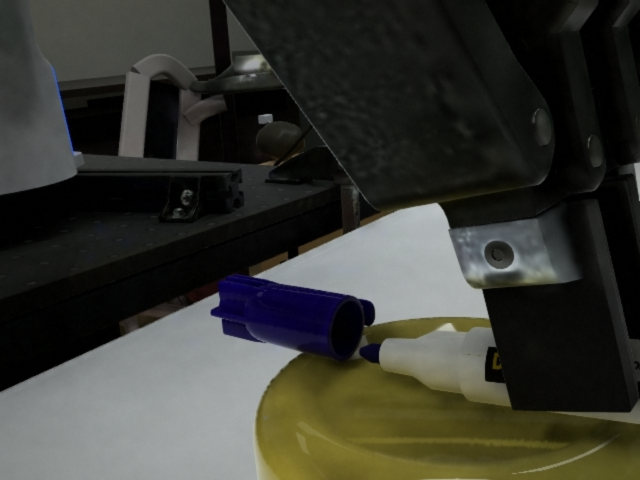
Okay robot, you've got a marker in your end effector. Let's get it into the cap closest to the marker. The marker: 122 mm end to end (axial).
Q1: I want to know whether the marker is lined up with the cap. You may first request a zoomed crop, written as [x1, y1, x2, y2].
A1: [280, 250, 490, 460]
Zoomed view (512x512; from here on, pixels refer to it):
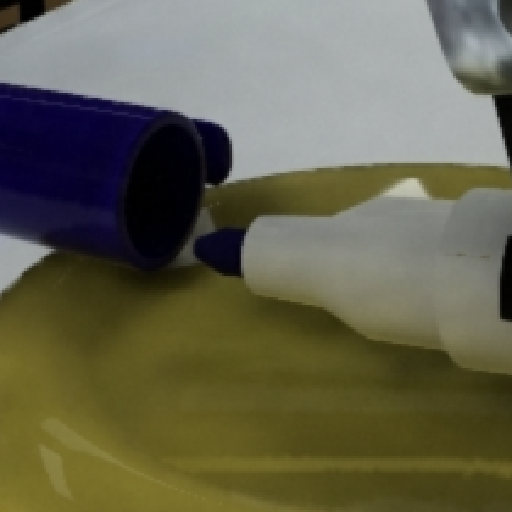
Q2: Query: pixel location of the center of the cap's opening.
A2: (163, 191)
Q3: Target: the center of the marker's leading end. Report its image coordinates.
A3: (194, 247)
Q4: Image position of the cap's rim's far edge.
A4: (198, 200)
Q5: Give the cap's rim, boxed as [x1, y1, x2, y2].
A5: [124, 124, 200, 259]
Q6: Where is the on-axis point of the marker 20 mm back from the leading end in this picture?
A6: (385, 267)
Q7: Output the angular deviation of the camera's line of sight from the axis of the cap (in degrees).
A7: 58
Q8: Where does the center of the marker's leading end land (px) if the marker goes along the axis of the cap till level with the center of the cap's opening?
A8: (135, 234)
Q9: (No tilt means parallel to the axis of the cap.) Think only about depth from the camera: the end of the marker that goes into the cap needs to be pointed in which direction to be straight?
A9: Toward the camera
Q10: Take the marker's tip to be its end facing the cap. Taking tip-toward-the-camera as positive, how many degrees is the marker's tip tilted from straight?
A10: -3 degrees
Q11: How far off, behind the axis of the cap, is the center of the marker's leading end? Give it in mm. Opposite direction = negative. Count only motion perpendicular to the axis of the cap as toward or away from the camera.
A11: -3.5
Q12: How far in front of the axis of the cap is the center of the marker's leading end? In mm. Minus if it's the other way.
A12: 3.5
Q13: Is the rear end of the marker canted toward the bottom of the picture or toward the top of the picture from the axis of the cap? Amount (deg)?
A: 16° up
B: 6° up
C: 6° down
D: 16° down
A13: B
